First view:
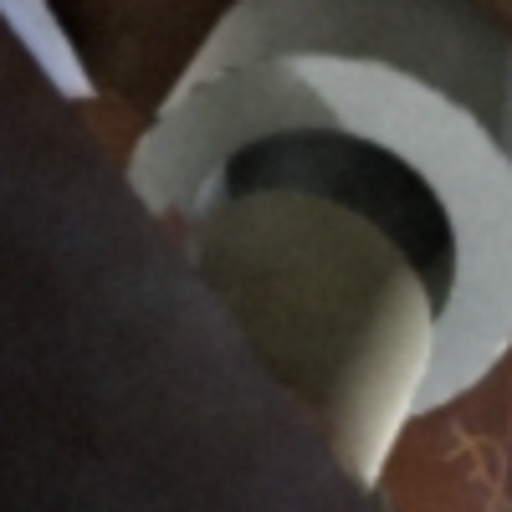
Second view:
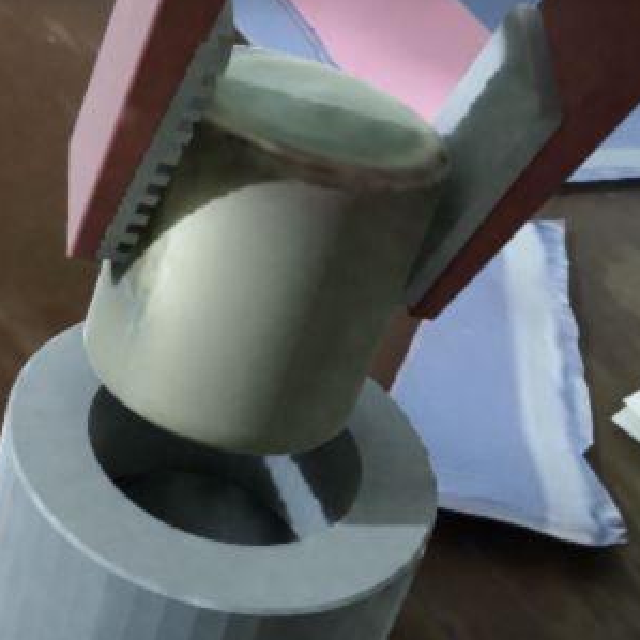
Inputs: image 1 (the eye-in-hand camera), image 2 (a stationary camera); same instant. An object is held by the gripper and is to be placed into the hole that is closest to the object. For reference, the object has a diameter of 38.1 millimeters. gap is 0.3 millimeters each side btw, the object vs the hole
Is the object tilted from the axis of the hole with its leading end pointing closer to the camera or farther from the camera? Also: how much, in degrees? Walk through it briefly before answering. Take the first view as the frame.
Leading end at [301, 310]
10 mm back along its center line: [278, 346]
If it were straight, that would be at [288, 348]
The difference has a component of 2.2 px farther from the camera
At about 6.22 px/mm, that's 2.2 / 6.22 = 0.4 mm
Its back end leans asin(0.4 / 10) = 2° that way, so its leading end points closer to the camera
Answer: Closer, 2 deg
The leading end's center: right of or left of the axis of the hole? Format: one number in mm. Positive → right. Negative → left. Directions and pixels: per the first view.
-0.2
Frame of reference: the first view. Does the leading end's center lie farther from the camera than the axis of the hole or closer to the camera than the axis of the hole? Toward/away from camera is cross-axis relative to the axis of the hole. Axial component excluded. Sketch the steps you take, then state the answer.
The first view: leading end at [301, 310], hole at [321, 253]
The second view: leading end at [216, 374], hole at [226, 441]
Let g be the gap along the axis, d the offset away from the first view's camera, and s the offset to the right in the first view
s ≈ -0.2 mm
In the first view it looks 8.5 mm out along the axis: 0.49 g + 0.87 d = 8.5
In the second view it looks 8.3 mm out along the axis: 0.76 g + 0.35 d - 0.55 s = 8.3
Solving: g = 8.5 mm, d = 5.0 mm
Answer: Farther
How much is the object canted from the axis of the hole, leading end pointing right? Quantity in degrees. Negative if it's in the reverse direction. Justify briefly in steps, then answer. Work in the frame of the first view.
Leading end at [301, 310]
10 mm back along its center line: [278, 346]
If it were straight, that would be at [288, 348]
The difference has a component of 10.3 px left
At about 7.46 px/mm, that's 10.3 / 7.46 = 1.4 mm
Its back end leans asin(1.4 / 10) = 8° that way, so its leading end points right
Answer: 8
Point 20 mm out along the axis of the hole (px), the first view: [297, 324]
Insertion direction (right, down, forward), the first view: [0.23, -0.50, 0.84]
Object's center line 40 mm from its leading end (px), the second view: [308, 114]
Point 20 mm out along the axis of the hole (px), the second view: [260, 330]
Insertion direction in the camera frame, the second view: [-0.22, 0.79, 0.57]
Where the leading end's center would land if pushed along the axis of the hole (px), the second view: [202, 420]
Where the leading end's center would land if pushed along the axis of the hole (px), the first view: [311, 280]
